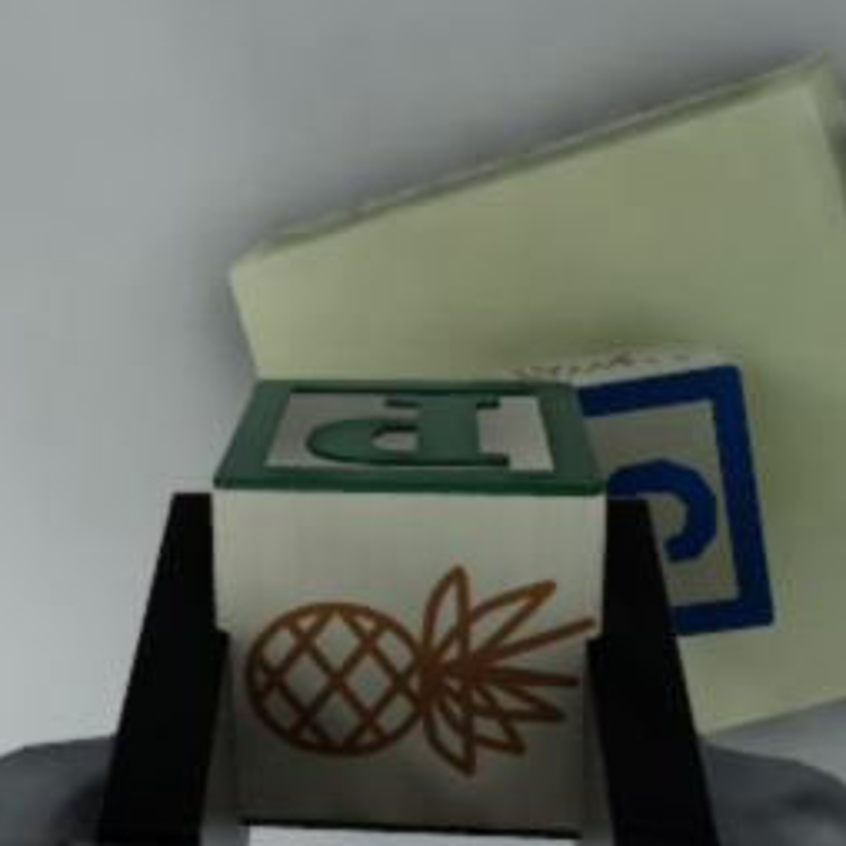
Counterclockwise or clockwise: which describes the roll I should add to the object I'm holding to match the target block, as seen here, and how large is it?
Counterclockwise, 10°.
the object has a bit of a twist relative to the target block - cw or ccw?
cw
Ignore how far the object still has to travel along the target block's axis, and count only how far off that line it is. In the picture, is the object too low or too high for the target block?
It's too high in the picture.
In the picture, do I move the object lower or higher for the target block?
Move it lower in the picture.
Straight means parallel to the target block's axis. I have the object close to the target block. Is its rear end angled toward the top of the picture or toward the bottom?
Bottom
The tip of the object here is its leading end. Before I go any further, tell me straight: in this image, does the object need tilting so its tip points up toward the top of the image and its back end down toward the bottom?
No
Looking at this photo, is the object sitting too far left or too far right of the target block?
It's sitting too far left.
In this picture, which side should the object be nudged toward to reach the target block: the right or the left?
It should be nudged toward the right.
